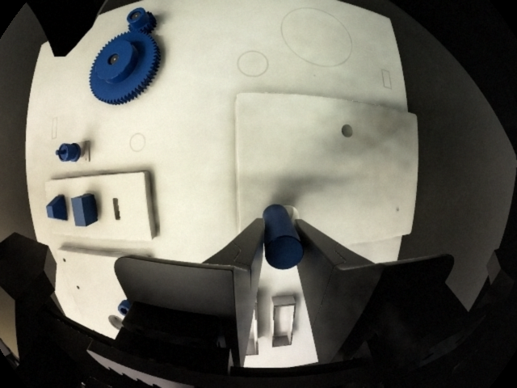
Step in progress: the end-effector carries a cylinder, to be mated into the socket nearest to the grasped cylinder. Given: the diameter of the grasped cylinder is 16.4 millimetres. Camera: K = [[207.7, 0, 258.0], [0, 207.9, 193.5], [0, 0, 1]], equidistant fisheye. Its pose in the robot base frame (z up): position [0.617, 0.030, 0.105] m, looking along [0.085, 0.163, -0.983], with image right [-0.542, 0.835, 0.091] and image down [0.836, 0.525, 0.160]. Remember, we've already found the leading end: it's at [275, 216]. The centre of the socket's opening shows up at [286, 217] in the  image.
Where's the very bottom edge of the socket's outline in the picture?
[286, 230]
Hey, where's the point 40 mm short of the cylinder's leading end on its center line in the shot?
[282, 244]
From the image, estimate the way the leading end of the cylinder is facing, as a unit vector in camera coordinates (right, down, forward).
[0.00, -0.21, 0.98]
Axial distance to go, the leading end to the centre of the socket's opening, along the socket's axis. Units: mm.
3 mm
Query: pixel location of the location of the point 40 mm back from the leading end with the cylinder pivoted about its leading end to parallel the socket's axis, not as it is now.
[290, 239]
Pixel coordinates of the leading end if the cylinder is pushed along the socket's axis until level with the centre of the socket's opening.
[274, 215]
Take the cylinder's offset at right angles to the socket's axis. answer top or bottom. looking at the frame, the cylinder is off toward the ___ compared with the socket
top
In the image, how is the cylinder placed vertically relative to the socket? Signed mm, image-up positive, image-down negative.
+2 mm
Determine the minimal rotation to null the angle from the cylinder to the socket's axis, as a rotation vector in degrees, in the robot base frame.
[-3, -5, 0]
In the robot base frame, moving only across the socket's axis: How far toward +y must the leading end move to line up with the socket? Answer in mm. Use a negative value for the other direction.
8
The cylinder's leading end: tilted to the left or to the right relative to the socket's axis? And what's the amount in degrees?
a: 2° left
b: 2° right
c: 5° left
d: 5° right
d
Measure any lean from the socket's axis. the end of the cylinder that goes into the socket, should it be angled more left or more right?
left
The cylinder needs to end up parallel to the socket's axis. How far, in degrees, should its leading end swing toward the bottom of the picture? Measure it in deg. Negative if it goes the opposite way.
3
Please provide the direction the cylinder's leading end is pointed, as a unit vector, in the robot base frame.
[-0.09, 0.04, -0.99]
